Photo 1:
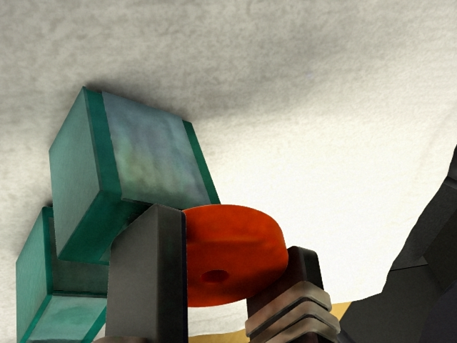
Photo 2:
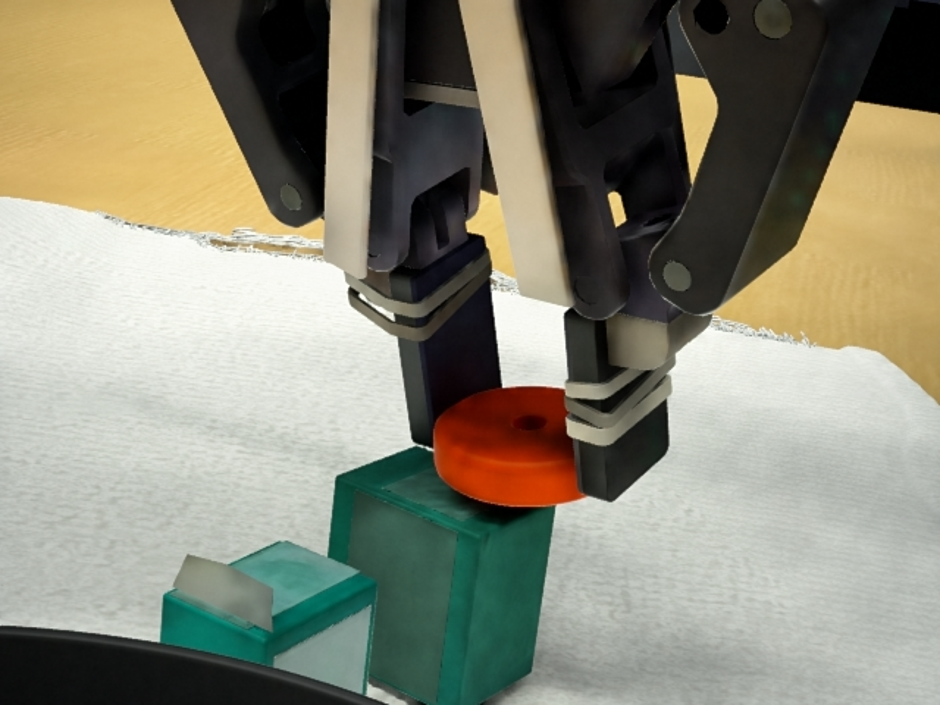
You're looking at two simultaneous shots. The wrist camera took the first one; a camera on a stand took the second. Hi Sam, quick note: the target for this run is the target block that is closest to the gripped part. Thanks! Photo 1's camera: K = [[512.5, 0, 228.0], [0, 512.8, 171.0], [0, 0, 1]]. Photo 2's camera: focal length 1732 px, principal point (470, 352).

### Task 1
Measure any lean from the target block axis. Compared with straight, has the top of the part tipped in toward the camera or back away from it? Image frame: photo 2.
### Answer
It has tipped 5 degrees in toward the camera.
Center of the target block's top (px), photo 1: (145, 240)
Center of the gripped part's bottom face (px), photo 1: (209, 243)
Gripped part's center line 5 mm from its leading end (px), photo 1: (212, 261)
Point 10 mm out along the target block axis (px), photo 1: (152, 274)
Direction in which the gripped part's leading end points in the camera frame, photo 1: [-0.15, -0.78, 0.61]
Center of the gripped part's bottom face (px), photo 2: (529, 465)
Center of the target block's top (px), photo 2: (447, 482)
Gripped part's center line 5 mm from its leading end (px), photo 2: (529, 442)
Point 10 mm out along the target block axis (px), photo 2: (453, 434)
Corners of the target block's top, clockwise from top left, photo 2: (335, 471), (419, 439), (559, 494), (479, 531)
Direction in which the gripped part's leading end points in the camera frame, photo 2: [0.02, 0.92, 0.39]
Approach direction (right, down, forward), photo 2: [-0.12, 0.94, 0.32]
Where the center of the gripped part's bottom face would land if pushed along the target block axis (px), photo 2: (526, 492)
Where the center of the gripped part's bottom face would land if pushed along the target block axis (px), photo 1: (204, 226)

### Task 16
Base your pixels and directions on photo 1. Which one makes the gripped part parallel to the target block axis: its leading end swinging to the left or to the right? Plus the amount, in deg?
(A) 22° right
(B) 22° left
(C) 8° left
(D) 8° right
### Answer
C

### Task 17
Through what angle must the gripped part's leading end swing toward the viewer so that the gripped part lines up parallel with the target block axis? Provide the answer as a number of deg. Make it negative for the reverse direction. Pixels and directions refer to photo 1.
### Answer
-4

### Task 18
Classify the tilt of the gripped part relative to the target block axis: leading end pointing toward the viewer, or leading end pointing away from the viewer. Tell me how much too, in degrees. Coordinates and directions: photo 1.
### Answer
Toward, 4°
